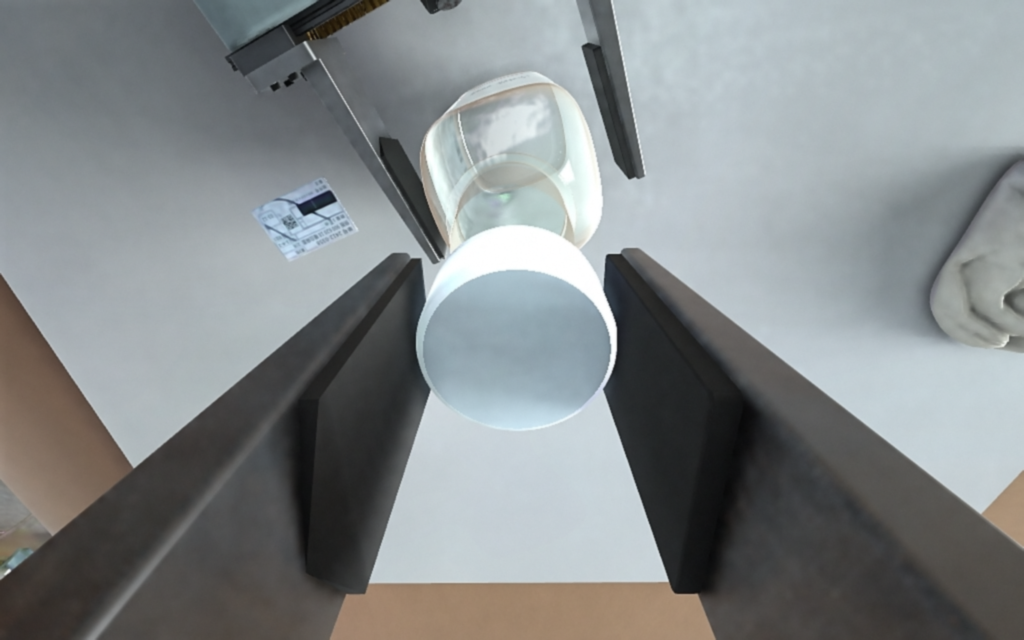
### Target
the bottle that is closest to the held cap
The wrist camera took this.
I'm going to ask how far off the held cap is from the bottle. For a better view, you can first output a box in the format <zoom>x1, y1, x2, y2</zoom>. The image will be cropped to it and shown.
<zoom>370, 90, 670, 390</zoom>
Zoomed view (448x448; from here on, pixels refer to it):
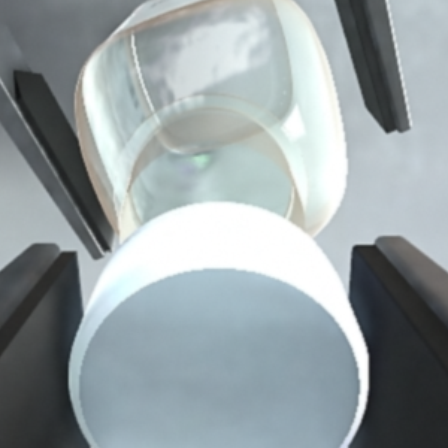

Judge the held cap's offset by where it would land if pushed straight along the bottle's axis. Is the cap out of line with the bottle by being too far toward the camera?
No

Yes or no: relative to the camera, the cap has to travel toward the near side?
Yes

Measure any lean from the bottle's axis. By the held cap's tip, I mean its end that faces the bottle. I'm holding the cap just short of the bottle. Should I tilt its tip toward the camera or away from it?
Toward the camera.

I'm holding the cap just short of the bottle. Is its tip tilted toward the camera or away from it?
Away from the camera.
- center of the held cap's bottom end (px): (218, 324)
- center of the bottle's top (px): (212, 234)
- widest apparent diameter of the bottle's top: 187 px
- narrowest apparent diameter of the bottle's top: 173 px
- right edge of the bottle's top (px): (306, 231)
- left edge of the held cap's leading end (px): (94, 327)
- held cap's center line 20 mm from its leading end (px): (219, 396)
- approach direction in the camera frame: [-0.01, -0.53, 0.85]
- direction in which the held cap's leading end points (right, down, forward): [0.01, -0.47, 0.88]

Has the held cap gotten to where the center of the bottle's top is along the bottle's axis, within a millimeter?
no
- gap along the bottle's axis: 23 mm
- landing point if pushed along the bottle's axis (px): (216, 259)
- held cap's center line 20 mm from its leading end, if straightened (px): (221, 405)
